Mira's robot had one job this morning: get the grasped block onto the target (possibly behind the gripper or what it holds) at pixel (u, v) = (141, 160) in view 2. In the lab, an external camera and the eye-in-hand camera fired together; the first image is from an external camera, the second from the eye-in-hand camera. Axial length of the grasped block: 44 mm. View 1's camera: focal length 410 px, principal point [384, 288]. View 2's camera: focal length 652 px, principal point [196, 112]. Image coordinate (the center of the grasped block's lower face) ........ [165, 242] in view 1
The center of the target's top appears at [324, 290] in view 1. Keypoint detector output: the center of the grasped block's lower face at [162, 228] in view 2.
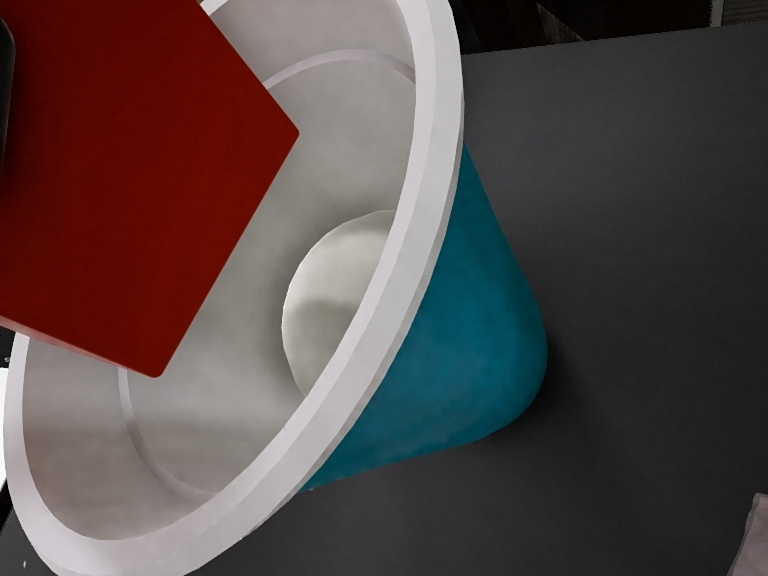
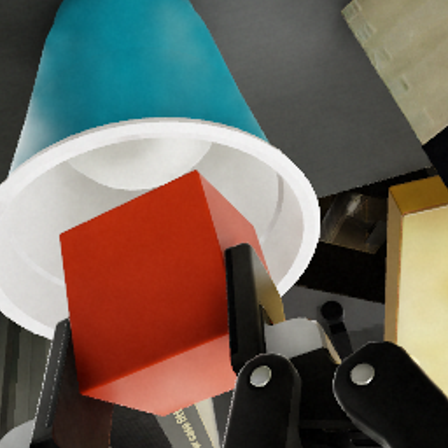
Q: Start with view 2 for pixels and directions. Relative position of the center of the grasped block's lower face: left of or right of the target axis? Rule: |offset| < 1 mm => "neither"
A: right
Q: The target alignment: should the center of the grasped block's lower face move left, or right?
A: left
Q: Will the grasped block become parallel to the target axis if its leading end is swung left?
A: no
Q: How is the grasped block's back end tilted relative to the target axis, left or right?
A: right
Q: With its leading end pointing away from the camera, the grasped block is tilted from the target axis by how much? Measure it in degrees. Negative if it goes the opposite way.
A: -12.2
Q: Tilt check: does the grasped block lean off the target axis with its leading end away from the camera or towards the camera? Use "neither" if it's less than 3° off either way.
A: towards
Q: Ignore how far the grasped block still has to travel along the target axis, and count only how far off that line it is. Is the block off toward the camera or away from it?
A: toward
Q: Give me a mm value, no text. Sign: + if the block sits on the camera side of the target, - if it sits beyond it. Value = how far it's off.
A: 5
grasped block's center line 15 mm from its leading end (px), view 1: [80, 182]
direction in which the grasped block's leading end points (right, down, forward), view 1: [0.48, 0.52, 0.71]
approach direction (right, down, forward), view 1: [0.55, 0.31, 0.78]
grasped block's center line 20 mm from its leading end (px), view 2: [176, 291]
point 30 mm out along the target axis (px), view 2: [148, 227]
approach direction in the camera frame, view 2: [-0.15, -0.63, 0.77]
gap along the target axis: 35 mm
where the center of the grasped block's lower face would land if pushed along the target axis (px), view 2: [151, 148]
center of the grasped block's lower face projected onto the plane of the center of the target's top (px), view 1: [305, 299]
